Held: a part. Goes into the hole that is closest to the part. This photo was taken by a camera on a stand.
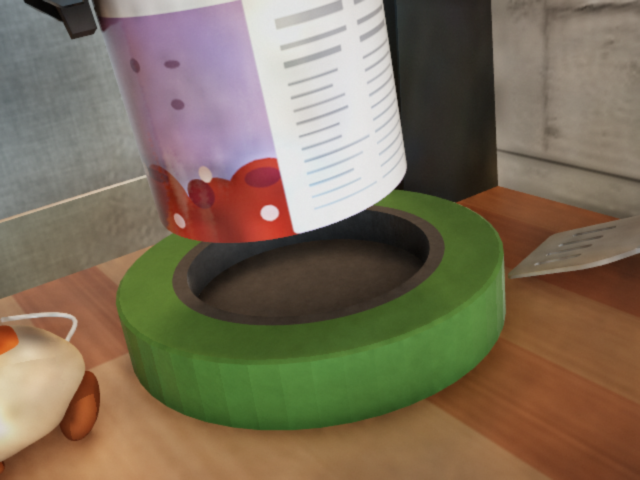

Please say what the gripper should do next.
Tilt the part's rear end 4° right and 3° farther from the camera, pivoting on its lower end. Shift the part 3.7 mm right and 7.3 mm farther from the camera. Then push it straight in.
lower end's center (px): [282, 183]
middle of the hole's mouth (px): [307, 254]
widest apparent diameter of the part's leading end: 253 px
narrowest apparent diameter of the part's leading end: 93 px
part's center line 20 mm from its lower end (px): [264, 106]
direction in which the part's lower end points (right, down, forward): [0.19, 0.88, 0.44]
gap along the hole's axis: 23.9 mm
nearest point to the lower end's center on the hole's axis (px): [295, 171]
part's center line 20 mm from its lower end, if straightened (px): [269, 104]
